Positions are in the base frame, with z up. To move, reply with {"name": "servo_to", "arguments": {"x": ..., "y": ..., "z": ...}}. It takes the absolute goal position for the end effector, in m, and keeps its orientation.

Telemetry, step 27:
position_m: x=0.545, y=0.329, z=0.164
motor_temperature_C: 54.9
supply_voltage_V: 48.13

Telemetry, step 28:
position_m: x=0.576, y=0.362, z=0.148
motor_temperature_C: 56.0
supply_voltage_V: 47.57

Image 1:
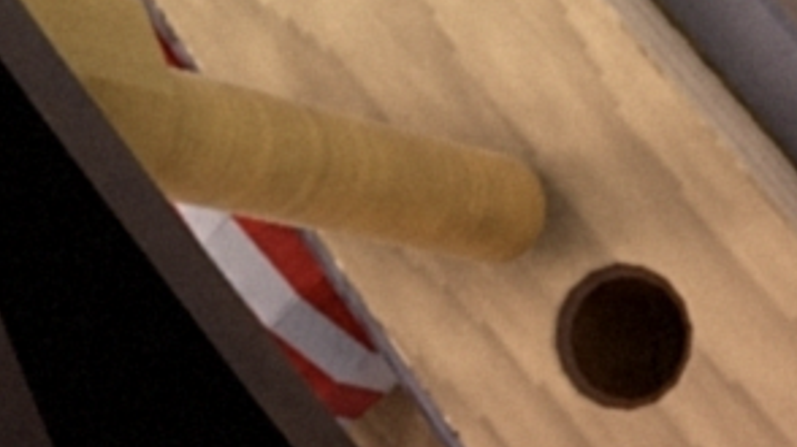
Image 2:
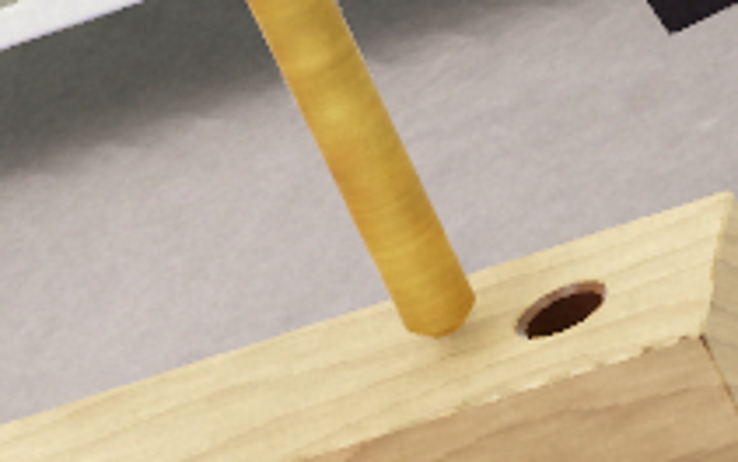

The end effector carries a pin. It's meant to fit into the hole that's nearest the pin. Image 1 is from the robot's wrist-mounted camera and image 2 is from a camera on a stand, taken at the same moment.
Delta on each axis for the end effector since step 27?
x=0.031, y=0.033, z=-0.016
